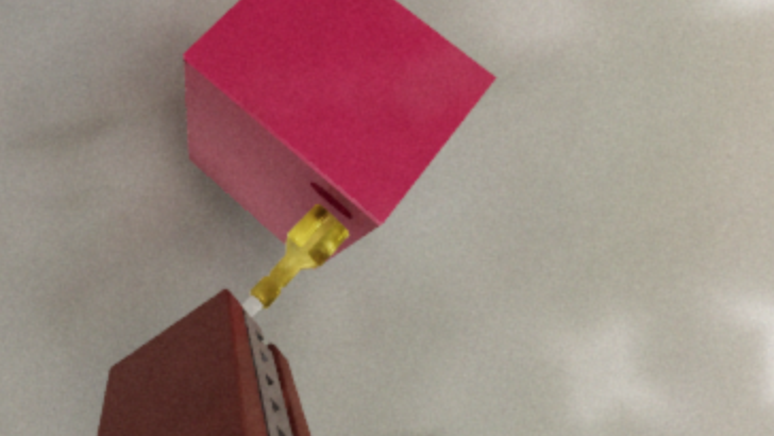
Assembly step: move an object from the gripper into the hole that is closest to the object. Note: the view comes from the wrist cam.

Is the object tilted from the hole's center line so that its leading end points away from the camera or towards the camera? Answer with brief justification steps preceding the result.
If it were straight, the object would be seen about 74° from end-on
It's seen about 65° from end-on
Its back end leans 74 - 65 = 9° towards the camera, so its leading end points away from the camera
Answer: away
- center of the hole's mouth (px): [331, 200]
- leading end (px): [334, 216]
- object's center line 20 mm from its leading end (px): [253, 313]
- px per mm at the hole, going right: 6.3
